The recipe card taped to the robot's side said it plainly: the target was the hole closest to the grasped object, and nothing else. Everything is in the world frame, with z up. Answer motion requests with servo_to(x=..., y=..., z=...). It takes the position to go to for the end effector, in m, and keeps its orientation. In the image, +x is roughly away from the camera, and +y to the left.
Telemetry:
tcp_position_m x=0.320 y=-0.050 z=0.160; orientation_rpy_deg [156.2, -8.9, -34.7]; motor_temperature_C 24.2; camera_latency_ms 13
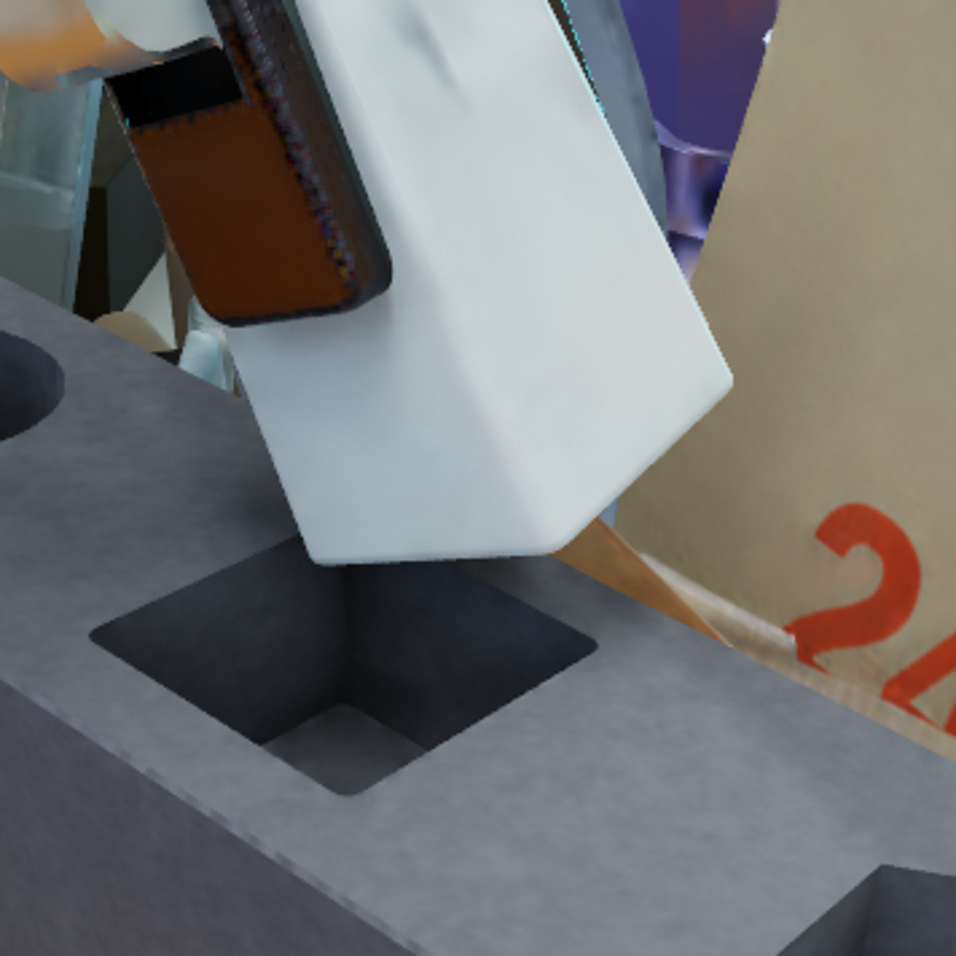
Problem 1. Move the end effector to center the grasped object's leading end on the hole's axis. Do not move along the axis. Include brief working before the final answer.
Now at x=0.320 y=-0.050 z=0.160
Move by x=-0.015 y=0.017 z=0.000
x: 0.320 - 0.015 = 0.305
y: -0.050 + 0.017 = -0.033
z: 0.160 + 0.000 = 0.160
Answer: servo_to(x=0.305, y=-0.033, z=0.160)

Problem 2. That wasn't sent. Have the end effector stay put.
servo_to(x=0.320, y=-0.050, z=0.160)
